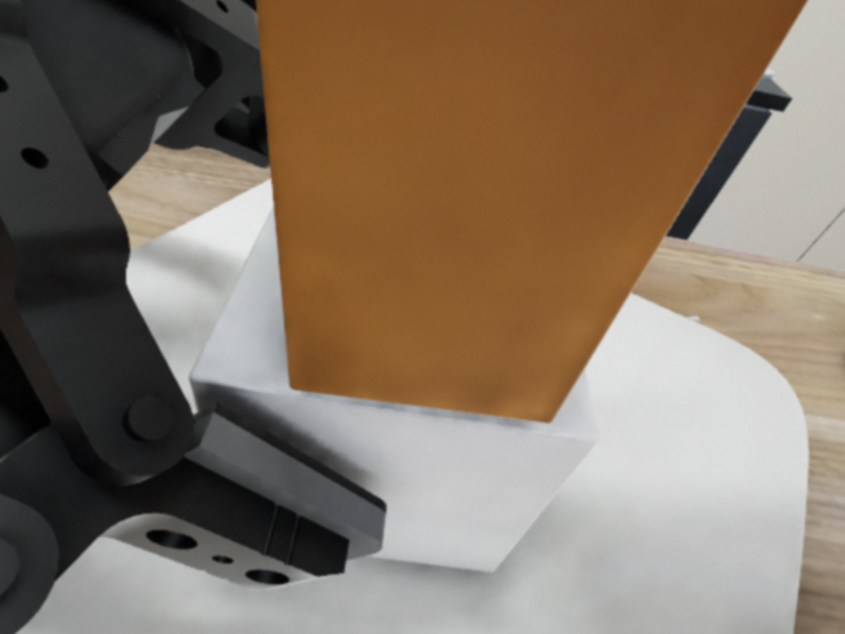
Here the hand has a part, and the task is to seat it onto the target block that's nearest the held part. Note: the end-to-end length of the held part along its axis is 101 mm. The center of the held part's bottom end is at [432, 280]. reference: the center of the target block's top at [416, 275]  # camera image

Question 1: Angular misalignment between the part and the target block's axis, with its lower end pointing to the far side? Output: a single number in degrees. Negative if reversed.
+1
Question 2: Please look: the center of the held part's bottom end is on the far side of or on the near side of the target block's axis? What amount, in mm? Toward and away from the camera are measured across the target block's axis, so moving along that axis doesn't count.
Near side, 9 mm
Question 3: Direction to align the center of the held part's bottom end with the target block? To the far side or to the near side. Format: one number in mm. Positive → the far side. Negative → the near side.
+9
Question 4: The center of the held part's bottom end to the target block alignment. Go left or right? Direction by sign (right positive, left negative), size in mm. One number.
-3
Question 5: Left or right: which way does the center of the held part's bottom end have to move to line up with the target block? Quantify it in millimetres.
Left, 3 mm
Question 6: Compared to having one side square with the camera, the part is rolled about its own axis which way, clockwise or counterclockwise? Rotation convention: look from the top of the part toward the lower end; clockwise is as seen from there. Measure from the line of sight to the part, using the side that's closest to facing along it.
Counterclockwise
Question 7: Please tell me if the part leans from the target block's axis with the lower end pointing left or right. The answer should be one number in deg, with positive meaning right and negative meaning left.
+1
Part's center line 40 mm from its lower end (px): [483, 36]
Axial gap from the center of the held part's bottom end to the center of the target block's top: 8 mm
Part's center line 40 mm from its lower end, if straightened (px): [492, 36]
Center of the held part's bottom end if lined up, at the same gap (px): [423, 246]
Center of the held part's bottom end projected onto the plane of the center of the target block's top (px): [425, 310]
